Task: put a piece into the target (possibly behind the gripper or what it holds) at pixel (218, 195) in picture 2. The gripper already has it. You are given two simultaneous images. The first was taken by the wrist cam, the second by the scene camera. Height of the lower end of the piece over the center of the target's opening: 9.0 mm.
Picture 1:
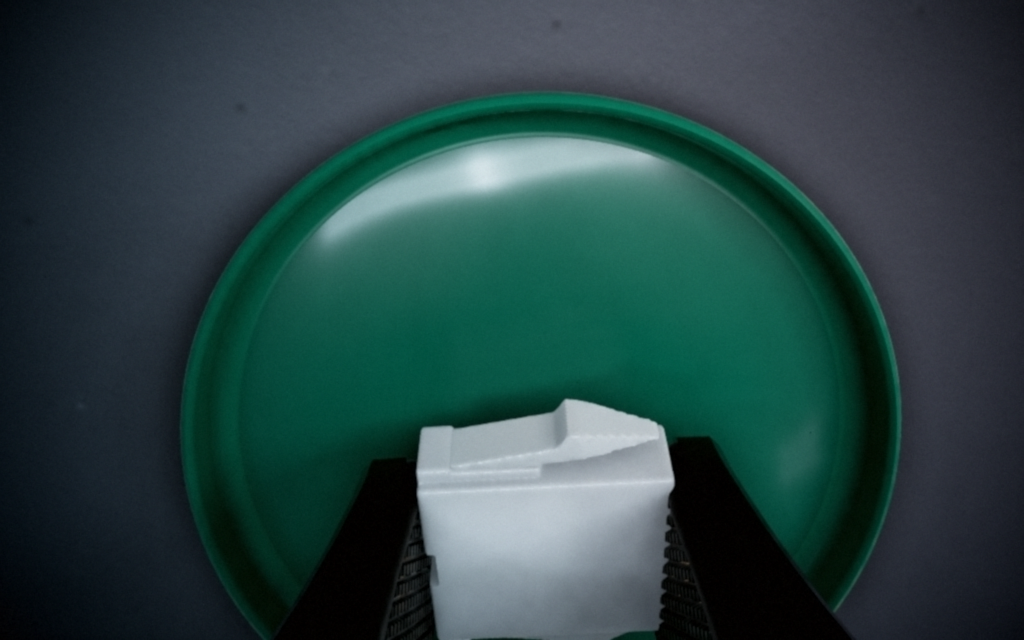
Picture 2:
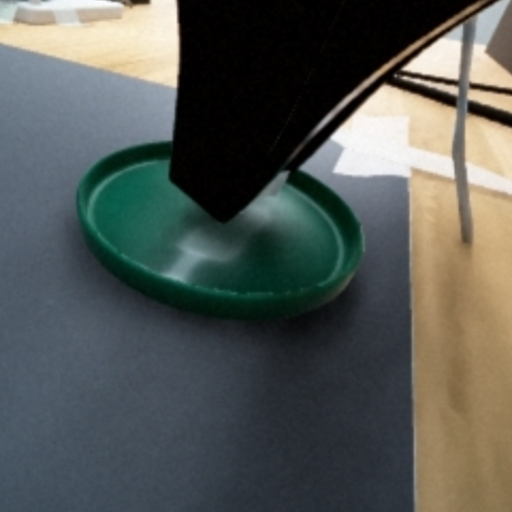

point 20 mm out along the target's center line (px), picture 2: [230, 136]
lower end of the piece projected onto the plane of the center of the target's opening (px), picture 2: [221, 197]
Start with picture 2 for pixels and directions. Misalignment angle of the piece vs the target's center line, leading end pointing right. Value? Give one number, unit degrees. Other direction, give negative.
-12
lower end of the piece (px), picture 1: [546, 505]
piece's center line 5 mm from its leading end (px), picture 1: [548, 536]
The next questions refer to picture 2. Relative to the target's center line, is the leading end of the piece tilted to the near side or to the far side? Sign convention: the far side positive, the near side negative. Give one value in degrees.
+7
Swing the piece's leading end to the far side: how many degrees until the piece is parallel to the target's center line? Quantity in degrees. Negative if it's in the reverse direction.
-7
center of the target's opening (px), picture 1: [542, 461]
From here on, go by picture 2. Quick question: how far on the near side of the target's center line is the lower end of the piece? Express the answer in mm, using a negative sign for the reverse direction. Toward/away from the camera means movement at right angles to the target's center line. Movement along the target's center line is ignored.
+0.5
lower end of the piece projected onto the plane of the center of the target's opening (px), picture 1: [543, 470]
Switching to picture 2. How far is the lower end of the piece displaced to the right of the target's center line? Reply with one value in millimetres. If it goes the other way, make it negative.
+1.1
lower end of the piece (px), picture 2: [226, 172]
